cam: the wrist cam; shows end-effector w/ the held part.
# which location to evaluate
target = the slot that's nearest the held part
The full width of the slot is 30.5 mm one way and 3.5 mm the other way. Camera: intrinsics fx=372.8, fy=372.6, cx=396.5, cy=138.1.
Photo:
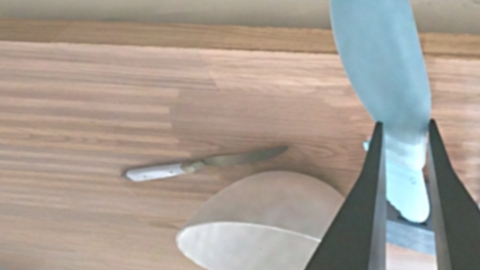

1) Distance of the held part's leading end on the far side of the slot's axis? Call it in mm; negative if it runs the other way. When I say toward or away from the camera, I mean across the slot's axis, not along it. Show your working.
Leading end at [411, 220], slot at [411, 220]
Gap along the axis ≈ 1.2 mm
Pushed straight in, it lands at [411, 220]
Its miss has a component of 0.1 px to the far side
Scale that way ≈ 0.98 px/mm
Offset = 0.1 / 0.98 = 0.1 mm
Answer: 0.1
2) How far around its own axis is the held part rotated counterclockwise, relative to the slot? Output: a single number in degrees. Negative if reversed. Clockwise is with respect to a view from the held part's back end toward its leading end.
-4
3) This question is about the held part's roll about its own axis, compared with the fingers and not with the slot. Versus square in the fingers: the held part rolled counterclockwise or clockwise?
Clockwise
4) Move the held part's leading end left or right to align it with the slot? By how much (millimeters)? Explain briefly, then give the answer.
Leading end at [411, 220], slot at [411, 220]
Gap along the axis ≈ 1.2 mm
Pushed straight in, it lands at [411, 220]
Its miss has a component of 0.1 px right
Scale that way ≈ 1.07 px/mm
Offset = 0.1 / 1.07 = 0.1 mm
Answer: Left, 0.1 mm
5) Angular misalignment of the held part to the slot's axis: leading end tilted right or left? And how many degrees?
0°
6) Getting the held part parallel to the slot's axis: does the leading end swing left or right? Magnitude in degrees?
0°
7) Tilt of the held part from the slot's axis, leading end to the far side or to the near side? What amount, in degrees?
Far side, 15°
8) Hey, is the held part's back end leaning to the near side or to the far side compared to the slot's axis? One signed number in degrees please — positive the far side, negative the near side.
-15
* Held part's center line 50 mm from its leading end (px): [409, 206]
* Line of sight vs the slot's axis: 27°
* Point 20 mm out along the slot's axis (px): [410, 210]
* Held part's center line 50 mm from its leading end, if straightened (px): [407, 192]
